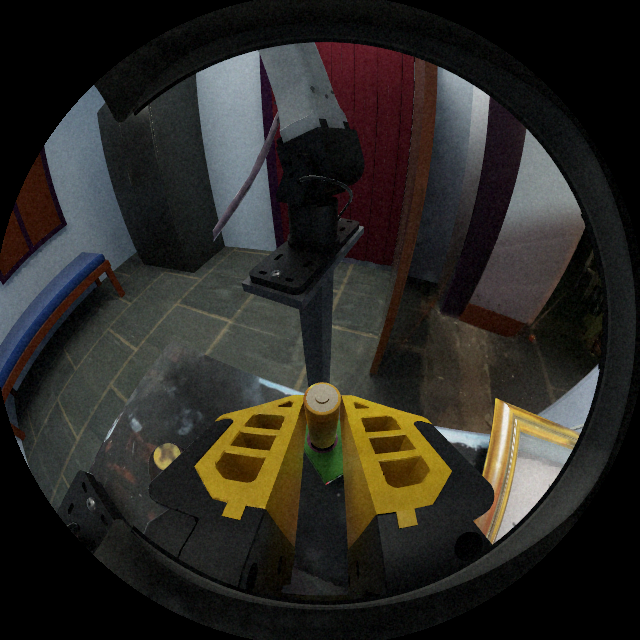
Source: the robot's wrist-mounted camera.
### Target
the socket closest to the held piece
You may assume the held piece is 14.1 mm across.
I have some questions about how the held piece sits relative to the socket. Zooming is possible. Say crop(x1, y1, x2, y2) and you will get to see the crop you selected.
crop(270, 380, 370, 480)
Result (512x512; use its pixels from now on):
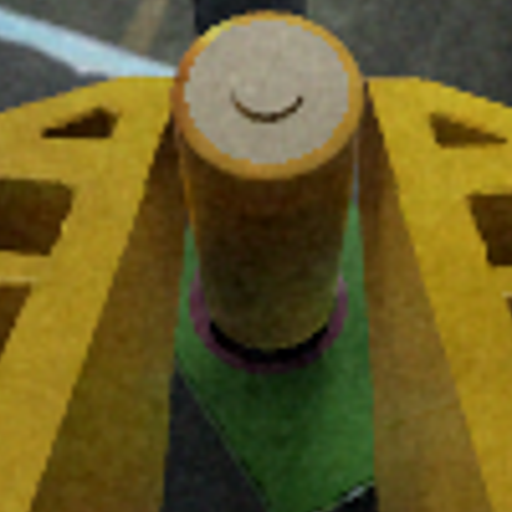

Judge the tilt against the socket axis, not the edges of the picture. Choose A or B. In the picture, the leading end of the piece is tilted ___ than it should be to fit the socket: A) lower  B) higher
A

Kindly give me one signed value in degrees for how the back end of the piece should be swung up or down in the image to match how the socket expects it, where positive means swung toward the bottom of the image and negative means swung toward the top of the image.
+4°

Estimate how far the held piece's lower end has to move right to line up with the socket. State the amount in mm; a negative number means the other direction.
-0.2

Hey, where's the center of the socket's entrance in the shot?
x=268, y=300

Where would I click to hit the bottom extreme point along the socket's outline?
x=268, y=364

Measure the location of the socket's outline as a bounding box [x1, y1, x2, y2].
[200, 238, 335, 363]

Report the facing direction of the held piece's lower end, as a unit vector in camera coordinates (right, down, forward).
[0.01, 0.73, 0.68]

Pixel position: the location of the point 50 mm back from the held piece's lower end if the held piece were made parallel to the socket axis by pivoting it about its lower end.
x=267, y=123

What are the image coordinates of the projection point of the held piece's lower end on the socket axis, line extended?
x=267, y=291
